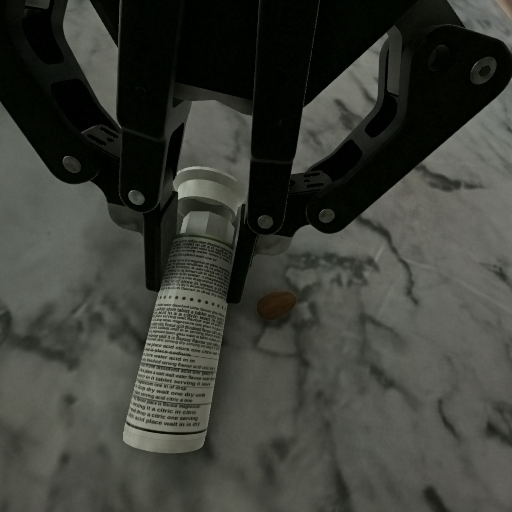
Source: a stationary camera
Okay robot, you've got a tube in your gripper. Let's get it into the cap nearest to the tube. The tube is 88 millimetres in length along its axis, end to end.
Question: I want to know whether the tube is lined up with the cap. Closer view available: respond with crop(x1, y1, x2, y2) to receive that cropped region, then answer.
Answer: crop(60, 130, 330, 400)
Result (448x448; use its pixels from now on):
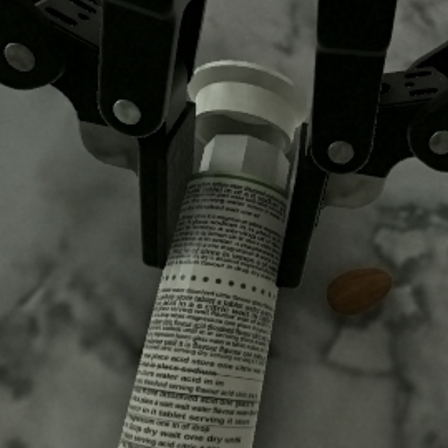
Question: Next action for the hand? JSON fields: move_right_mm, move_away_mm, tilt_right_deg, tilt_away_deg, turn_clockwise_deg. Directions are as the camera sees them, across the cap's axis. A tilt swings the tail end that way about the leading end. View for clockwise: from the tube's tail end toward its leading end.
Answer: {"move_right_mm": -2.7, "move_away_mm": -0.2, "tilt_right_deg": 1, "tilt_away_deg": 1, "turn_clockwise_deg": 0}
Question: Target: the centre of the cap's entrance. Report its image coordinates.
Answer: [241, 137]
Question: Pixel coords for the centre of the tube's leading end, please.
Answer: [247, 155]
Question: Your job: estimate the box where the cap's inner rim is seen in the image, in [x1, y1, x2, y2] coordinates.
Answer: [197, 113, 285, 157]
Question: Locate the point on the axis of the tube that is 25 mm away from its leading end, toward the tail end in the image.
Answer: [230, 239]
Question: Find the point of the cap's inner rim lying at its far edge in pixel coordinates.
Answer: [238, 155]
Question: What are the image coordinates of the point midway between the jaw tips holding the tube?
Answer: [227, 255]
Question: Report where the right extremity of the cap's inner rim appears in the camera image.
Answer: [285, 147]
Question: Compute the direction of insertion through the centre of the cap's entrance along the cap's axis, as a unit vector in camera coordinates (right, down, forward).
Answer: [0.12, -0.93, 0.33]
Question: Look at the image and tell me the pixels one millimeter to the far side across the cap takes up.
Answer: 1.6
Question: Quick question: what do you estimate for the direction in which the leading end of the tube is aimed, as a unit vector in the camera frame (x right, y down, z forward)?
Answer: [0.13, -0.93, 0.35]
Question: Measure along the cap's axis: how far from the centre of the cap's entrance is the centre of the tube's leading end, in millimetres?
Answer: 4.9 mm
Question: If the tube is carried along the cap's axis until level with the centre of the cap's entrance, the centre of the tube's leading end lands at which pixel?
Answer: [250, 139]
